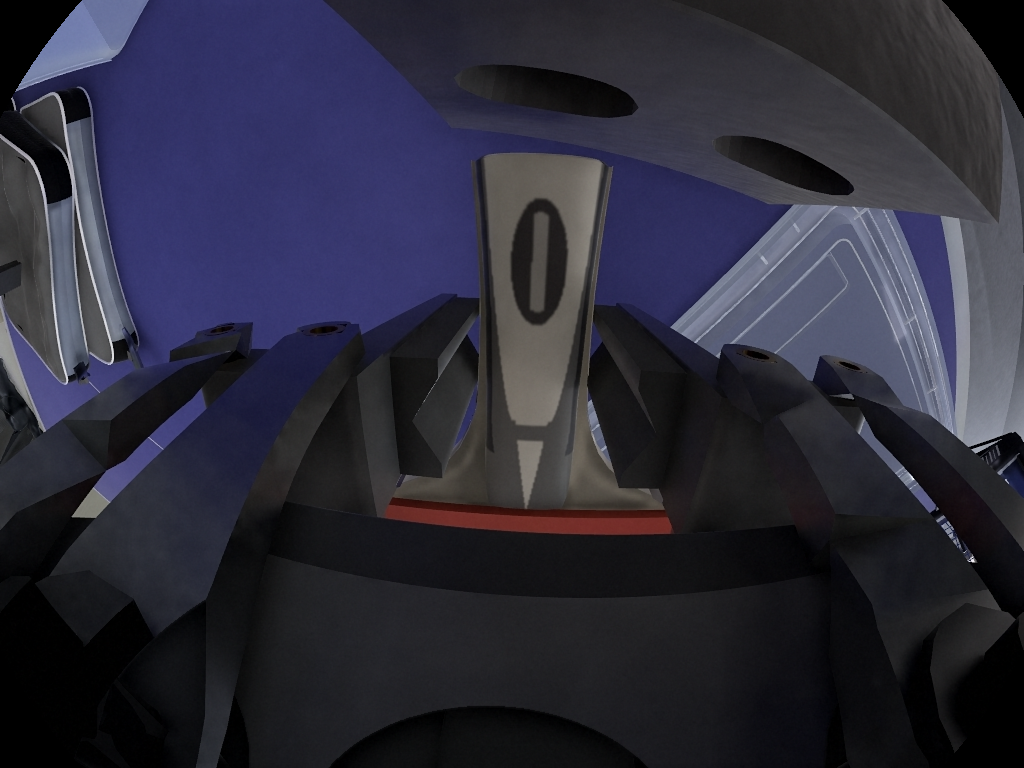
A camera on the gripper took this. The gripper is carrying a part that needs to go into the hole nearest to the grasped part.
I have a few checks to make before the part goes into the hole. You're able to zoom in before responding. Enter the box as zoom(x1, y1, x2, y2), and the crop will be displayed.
zoom(230, 0, 840, 610)
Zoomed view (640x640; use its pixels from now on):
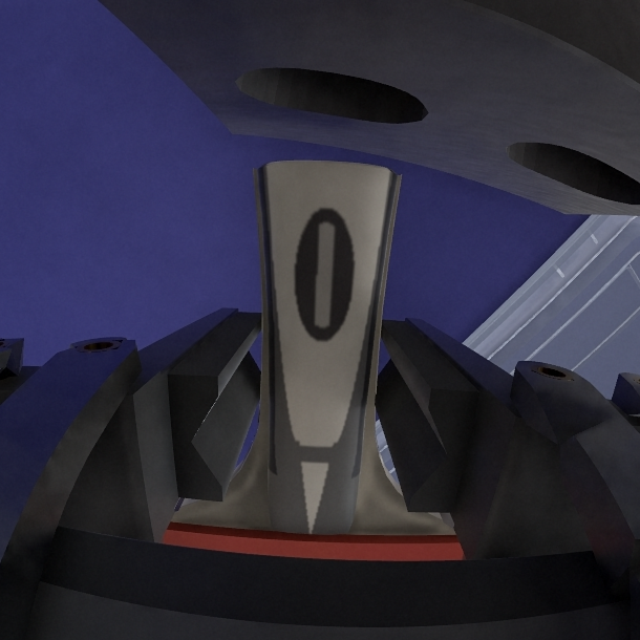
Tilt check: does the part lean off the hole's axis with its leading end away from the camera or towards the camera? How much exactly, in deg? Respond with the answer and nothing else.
away, 2°
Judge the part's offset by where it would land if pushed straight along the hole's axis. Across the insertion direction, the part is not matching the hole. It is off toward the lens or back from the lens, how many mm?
Back from the lens, 15.7 mm.
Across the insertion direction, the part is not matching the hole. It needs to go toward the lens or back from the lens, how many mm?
Toward the lens, 15.7 mm.
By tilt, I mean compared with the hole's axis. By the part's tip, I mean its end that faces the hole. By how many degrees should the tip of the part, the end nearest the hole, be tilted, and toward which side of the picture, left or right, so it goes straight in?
8° to the right
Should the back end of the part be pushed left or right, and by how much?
Left, 8°
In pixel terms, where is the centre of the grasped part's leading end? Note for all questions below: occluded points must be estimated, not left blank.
[327, 170]
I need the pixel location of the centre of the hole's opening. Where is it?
[331, 96]
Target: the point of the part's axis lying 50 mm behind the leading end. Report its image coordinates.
[319, 368]
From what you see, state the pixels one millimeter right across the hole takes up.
4.9
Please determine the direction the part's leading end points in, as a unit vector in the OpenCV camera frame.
[0.03, -0.93, -0.36]
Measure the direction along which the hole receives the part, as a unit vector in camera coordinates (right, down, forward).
[0.16, -0.91, -0.39]
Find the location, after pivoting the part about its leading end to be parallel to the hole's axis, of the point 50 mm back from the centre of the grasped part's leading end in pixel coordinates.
[293, 364]
